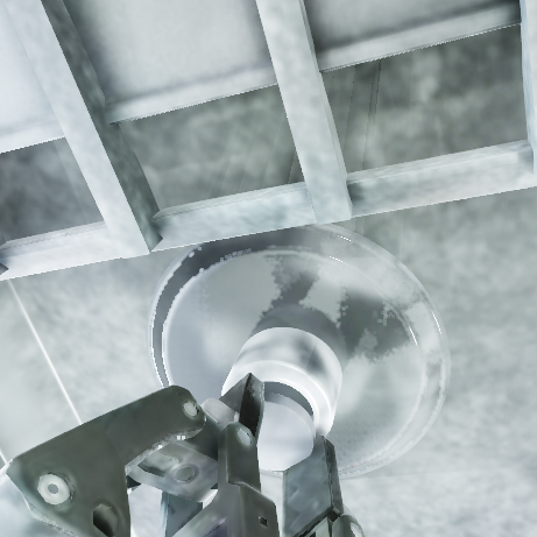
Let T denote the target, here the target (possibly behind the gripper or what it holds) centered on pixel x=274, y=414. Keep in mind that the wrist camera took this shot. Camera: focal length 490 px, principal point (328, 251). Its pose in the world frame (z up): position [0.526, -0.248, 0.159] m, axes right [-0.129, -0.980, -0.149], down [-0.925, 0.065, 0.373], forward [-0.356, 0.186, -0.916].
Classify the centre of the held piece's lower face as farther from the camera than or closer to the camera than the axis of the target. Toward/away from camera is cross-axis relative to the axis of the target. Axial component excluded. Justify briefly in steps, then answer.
Leading end at (271, 426), target at (274, 414)
Gap along the axis ≈ 2.2 mm
Pushed straight on, it lands at (272, 422)
Its miss has a component of 8.1 px farther from the camera
Scale that way ≈ 2.01 px/mm
Offset = 8.1 / 2.01 = 4.0 mm
Answer: Farther

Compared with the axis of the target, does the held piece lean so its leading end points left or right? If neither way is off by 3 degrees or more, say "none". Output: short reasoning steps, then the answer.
Leading end at (271, 426)
10 mm back along its center line: (264, 446)
If it were straight, that would be at (264, 445)
The difference has a component of 0.7 px right
At about 2.76 px/mm, that's 0.7 / 2.76 = 0.3 mm
Its back end leans asin(0.3 / 10) = 2° that way, so its leading end points left
Answer: none

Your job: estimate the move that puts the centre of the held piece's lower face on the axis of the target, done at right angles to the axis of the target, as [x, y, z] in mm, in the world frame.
[3.8, -1.3, 0.0]

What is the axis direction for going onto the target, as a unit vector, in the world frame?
[0.00, 0.00, -1.00]

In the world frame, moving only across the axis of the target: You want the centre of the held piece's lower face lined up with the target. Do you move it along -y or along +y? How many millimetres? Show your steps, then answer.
Move right ≈ -0.5 mm, along [-0.44, -0.90, 0.00]
Move farther from the camera ≈ -4.0 mm, along [-0.90, 0.44, 0.00]
y: -0.5 × -0.9 + -4.0 × 0.44 = -1.3 mm
Answer: -y, 1.3 mm

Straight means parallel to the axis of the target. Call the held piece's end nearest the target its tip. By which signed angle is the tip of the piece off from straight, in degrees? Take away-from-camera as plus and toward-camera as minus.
-3°

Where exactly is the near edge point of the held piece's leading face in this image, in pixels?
(283, 394)

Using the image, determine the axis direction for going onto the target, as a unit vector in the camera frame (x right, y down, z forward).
[0.15, -0.37, 0.92]

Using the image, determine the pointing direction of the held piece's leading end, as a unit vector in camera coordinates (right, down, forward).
[0.14, -0.43, 0.89]

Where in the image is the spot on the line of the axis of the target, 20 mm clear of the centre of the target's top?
(259, 453)
